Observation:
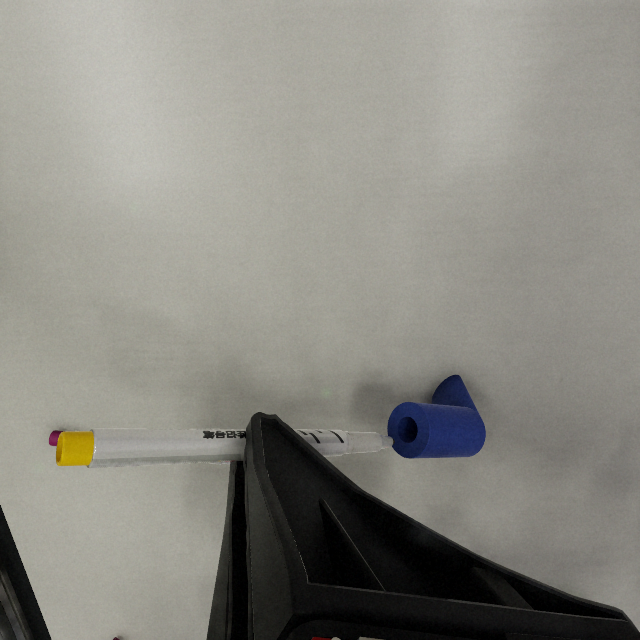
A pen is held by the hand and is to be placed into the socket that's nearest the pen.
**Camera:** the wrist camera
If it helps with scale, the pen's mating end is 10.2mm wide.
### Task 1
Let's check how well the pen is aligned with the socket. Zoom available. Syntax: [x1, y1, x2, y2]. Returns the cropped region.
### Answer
[310, 390, 430, 510]
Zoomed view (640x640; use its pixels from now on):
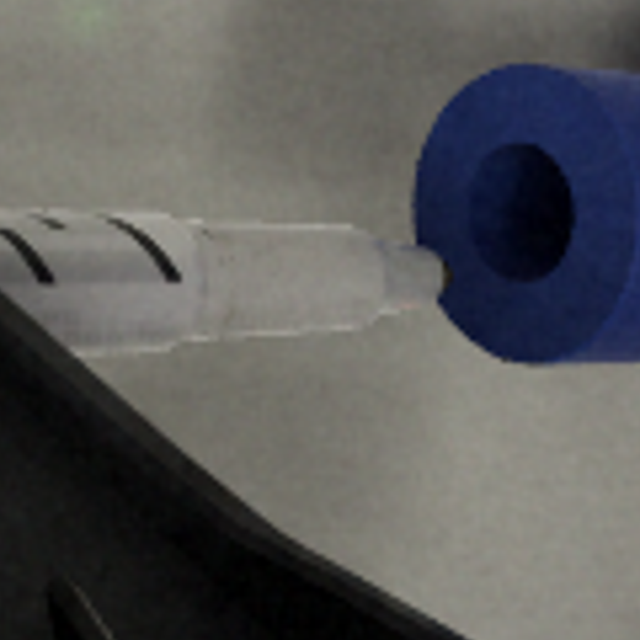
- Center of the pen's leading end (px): (445, 275)
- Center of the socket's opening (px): (519, 212)
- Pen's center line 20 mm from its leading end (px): (270, 278)
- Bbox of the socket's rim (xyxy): [467, 142, 574, 282]
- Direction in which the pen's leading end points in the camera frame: [0.78, 0.15, 0.61]
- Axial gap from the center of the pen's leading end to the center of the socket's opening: 2.4 mm
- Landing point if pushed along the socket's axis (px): (465, 275)

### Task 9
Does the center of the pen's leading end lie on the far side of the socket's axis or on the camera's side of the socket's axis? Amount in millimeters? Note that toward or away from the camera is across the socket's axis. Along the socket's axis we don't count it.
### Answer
6.0 mm to the far side

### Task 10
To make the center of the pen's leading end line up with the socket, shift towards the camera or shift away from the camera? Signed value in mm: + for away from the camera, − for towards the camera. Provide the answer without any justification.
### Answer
-6.0

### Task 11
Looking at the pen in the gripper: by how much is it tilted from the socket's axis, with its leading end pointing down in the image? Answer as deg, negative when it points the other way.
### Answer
-1
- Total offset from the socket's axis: 7.9 mm
